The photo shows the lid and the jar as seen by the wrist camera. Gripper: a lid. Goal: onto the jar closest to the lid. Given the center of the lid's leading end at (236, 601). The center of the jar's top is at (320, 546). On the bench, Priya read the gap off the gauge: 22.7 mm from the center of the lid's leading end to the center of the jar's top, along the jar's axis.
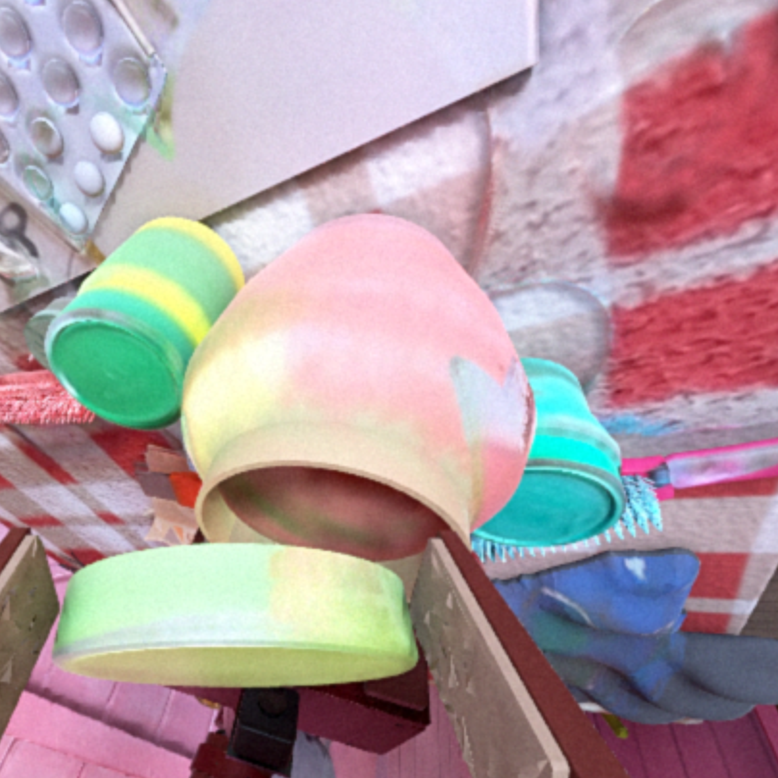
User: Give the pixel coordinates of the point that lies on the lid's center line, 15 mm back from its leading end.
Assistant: (235, 666)
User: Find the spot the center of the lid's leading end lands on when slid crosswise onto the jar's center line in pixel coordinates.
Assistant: (308, 624)
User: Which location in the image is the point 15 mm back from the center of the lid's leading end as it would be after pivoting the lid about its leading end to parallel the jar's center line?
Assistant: (219, 662)
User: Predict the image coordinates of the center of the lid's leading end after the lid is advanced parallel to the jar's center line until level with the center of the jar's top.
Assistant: (257, 526)
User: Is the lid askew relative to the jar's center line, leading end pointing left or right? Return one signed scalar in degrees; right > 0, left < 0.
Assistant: -15
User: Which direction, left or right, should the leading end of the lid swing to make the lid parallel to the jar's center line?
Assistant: Right
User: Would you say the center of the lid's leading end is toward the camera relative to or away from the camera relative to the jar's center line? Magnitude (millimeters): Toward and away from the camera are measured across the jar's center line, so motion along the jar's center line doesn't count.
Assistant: Toward, 2 mm
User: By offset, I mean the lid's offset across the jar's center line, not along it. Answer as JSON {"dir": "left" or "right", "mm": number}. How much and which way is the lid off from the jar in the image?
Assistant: {"dir": "left", "mm": 19}
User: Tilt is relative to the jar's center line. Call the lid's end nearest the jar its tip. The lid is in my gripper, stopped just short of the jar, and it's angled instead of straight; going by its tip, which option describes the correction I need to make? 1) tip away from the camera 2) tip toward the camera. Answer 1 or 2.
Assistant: 1
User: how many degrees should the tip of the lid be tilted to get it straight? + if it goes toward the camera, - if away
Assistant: -6°
